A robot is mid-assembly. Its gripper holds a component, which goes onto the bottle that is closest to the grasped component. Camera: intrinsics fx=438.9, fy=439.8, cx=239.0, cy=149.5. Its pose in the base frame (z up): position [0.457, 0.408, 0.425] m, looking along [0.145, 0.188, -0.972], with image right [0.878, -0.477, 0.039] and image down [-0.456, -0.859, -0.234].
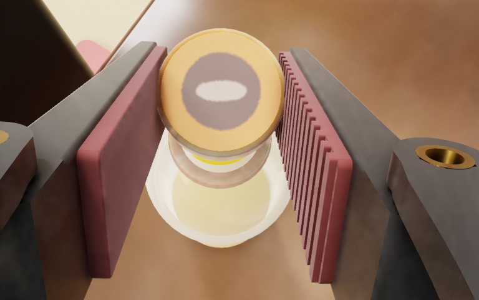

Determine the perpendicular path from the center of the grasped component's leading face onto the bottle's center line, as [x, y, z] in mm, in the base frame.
[-1.3, -1.4, 0.0]
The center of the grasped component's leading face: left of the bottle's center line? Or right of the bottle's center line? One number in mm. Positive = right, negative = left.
+0.5
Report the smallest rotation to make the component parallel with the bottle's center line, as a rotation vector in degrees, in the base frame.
[-8, 4, 0]
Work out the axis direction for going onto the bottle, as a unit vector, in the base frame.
[0.00, 0.00, -1.00]
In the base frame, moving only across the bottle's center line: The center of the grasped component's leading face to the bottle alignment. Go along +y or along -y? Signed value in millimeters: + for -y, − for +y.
+1.4
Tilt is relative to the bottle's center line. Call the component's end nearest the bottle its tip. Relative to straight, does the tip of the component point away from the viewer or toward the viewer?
away
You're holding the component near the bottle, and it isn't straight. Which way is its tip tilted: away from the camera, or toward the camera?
away
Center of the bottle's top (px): (220, 132)
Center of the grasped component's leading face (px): (221, 101)
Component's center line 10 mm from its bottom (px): (221, 94)
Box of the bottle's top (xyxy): [169, 85, 270, 183]
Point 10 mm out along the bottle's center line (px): (220, 123)
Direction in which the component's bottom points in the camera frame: [-0.04, 0.09, 1.00]
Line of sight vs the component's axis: 11°
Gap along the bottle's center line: 24.4 mm
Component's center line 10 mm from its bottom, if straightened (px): (221, 88)
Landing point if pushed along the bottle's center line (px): (221, 127)
